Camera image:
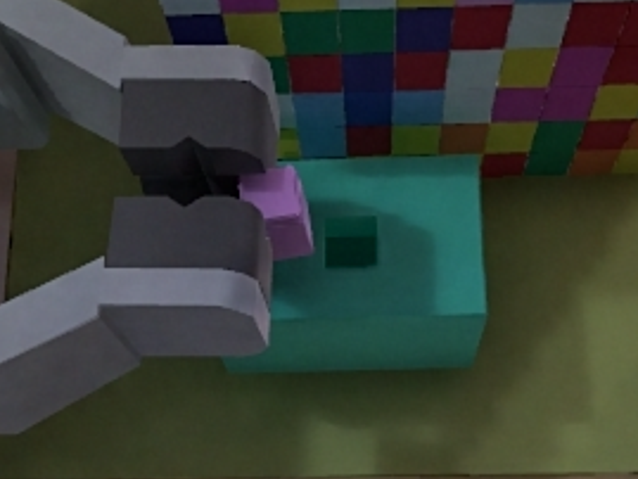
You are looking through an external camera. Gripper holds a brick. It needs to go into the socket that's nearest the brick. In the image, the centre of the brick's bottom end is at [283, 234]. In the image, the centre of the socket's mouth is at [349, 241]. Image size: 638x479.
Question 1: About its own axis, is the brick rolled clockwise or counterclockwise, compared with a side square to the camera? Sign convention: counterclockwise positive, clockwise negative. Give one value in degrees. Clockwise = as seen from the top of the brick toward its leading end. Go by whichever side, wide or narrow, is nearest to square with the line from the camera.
-12
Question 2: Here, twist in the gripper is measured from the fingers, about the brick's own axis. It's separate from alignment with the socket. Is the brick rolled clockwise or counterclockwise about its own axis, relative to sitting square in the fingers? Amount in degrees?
Counterclockwise, 10 deg
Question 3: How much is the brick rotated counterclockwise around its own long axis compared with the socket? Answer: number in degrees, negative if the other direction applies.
7
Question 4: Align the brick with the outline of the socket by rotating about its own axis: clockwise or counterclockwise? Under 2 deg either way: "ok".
Clockwise
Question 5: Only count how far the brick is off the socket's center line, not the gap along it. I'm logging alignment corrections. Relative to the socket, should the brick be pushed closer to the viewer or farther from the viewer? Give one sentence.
It should be pushed farther from the viewer.
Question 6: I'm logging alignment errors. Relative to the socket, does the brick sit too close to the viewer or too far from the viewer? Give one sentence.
It sits too close to the viewer.
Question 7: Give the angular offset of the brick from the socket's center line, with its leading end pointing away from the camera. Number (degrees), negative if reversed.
-1
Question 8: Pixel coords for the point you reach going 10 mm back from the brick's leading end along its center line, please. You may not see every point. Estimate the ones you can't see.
[270, 199]
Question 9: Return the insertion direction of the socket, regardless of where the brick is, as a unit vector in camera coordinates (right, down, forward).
[0.04, 0.24, 0.97]
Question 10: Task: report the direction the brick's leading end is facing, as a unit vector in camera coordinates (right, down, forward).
[0.12, 0.25, 0.96]
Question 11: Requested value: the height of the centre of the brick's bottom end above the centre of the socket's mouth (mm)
12.8 mm
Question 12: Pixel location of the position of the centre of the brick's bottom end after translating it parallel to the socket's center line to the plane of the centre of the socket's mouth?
[291, 271]
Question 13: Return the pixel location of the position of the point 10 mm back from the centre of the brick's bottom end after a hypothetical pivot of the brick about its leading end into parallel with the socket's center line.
[276, 199]
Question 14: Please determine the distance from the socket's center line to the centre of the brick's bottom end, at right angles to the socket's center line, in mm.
10.0 mm
